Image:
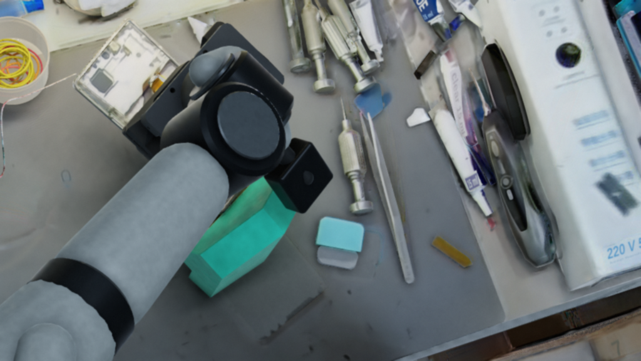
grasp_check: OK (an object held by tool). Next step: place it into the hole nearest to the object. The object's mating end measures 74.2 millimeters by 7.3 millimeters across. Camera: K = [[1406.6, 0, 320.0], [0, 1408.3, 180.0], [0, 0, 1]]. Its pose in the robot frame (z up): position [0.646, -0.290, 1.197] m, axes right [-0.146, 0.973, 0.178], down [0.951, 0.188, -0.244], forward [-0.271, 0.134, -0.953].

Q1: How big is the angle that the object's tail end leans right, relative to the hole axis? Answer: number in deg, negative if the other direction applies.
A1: -7

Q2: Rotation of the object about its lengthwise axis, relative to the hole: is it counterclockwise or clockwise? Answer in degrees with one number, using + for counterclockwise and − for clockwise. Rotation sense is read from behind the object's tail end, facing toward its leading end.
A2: 5

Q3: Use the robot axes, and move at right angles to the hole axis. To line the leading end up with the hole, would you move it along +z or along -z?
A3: -z

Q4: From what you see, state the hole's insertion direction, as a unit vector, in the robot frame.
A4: [0.49, 0.77, -0.40]

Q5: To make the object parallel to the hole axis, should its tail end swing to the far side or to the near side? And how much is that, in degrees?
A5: 7° to the near side

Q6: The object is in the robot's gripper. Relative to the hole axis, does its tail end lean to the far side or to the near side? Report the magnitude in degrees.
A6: 7° to the far side

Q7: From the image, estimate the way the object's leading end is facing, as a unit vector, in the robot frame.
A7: [0.45, 0.85, -0.26]

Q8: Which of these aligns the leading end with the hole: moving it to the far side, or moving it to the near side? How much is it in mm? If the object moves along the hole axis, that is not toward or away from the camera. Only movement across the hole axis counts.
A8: Hard to tell from this view: probably between 10.0 mm to the near side and 1.0 mm to the far side. I'd look again from closer, or from another side.

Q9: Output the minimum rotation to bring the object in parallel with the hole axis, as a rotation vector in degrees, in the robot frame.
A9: [-8, 3, -4]
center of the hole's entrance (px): (229, 203)
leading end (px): (246, 182)
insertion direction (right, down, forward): [0.61, 0.71, 0.35]
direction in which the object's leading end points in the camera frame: [0.72, 0.65, 0.24]
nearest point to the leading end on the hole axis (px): (227, 200)
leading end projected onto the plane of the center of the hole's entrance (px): (249, 185)
